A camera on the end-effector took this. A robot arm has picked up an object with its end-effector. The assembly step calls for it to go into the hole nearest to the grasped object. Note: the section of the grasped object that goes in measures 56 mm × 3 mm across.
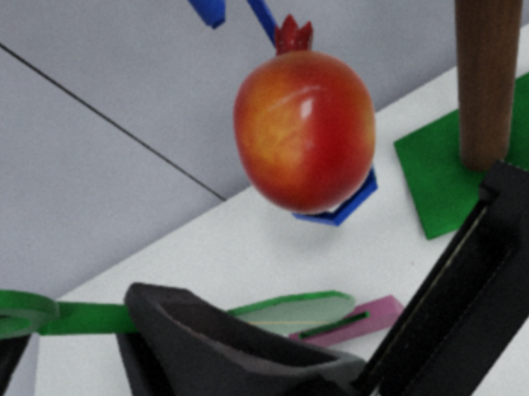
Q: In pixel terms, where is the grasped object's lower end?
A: (335, 320)
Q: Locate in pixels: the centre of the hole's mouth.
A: (332, 325)
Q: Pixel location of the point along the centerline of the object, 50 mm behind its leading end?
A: (300, 320)
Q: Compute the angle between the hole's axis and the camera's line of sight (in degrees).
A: 27°
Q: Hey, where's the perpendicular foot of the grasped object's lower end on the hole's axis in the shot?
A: (329, 324)
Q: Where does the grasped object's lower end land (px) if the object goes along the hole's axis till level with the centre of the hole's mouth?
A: (338, 321)
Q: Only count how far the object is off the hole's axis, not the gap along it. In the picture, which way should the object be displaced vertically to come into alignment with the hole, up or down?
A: Down
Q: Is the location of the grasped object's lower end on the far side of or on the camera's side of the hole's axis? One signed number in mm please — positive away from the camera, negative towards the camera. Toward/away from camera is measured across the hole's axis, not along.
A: -4.0
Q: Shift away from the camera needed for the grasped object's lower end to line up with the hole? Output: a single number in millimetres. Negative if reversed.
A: 4.0
